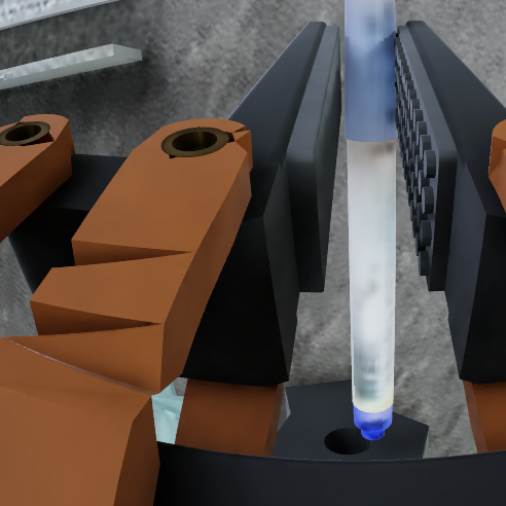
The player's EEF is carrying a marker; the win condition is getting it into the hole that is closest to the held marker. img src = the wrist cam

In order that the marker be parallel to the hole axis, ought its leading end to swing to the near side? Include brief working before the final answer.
Leading end at (373, 432)
50 mm back along its center line: (372, 286)
If it were straight, that would be at (371, 275)
The difference has a component of 9.2 px to the near side
At about 1.23 px/mm, that's 9.2 / 1.23 = 7.5 mm
Its tail end leans asin(7.5 / 50) = 9° that way, so its leading end points to the far side
=> yes
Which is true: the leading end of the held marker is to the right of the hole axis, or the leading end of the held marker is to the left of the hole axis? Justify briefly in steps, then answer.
Leading end at (373, 432), hole at (348, 440)
Gap along the axis ≈ 9.0 mm
Pushed straight in, it lands at (373, 455)
Its miss has a component of 24.4 px right
Scale that way ≈ 3.41 px/mm
Offset = 24.4 / 3.41 = 7.2 mm
=> right
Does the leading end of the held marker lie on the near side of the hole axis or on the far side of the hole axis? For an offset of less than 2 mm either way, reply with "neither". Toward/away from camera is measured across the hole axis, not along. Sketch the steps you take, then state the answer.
Leading end at (373, 432), hole at (348, 440)
Gap along the axis ≈ 9.0 mm
Pushed straight in, it lands at (373, 455)
Its miss has a component of 15.1 px to the near side
Scale that way ≈ 1.88 px/mm
Offset = 15.1 / 1.88 = 8.0 mm
=> near side
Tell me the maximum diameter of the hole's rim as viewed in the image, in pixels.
49
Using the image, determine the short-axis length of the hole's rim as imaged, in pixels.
26
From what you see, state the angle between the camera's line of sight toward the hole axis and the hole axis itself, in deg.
53
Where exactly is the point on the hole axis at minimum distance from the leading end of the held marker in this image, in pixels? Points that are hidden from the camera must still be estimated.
(347, 418)
